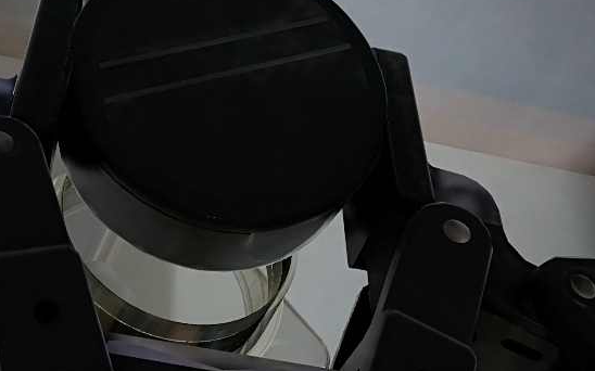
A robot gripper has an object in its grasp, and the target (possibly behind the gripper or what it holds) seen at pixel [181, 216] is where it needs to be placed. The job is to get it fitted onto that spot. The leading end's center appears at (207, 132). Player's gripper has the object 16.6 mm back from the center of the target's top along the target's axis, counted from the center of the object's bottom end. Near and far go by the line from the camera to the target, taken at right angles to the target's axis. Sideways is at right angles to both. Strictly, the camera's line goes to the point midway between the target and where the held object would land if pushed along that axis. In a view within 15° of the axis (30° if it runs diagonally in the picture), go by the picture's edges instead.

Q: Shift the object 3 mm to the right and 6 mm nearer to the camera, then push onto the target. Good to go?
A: Not yet. Swing the object's top 14° further from the camera, pivoting on its leading end. Then make that move, and push it straight on.

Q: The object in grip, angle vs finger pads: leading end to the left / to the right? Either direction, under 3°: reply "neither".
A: neither
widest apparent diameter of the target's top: 258 px
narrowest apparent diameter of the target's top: 194 px
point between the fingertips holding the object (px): (220, 38)
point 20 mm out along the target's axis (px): (217, 149)
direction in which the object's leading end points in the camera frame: [-0.21, 0.52, 0.83]
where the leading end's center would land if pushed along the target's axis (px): (178, 187)
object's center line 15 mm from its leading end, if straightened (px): (236, 74)
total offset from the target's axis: 7 mm
